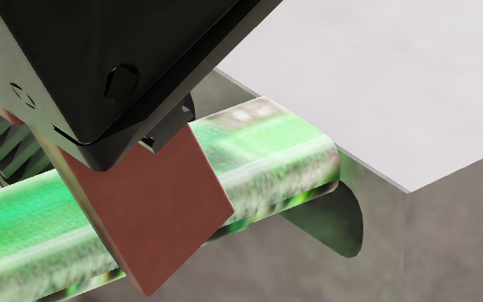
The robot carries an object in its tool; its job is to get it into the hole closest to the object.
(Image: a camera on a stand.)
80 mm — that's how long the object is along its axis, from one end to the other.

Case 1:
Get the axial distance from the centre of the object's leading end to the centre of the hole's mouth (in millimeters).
1 mm
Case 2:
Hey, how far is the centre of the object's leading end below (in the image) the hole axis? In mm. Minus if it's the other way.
-9
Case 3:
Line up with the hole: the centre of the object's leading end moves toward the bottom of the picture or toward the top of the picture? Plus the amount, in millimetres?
Down, 9 mm
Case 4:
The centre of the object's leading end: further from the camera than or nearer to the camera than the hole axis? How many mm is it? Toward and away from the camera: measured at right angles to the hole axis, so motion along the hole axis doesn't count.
Nearer, 5 mm
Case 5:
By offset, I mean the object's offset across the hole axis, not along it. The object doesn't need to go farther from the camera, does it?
Yes, it does.
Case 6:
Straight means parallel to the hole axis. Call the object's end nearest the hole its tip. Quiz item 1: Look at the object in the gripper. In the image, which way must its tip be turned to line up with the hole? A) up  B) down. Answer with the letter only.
A
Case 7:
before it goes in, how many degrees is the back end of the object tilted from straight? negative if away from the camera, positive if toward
+2°
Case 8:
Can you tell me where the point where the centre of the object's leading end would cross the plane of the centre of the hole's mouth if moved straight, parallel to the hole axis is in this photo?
[302, 140]
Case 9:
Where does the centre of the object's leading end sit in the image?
[295, 144]
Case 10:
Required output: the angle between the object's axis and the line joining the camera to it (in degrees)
54 deg
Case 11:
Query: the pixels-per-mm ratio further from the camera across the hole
3.4
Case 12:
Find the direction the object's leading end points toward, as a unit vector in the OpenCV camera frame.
[0.73, -0.30, 0.62]
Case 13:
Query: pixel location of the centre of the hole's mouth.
[309, 197]
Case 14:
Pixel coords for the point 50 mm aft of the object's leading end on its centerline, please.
[47, 238]
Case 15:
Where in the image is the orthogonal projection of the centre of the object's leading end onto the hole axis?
[302, 200]
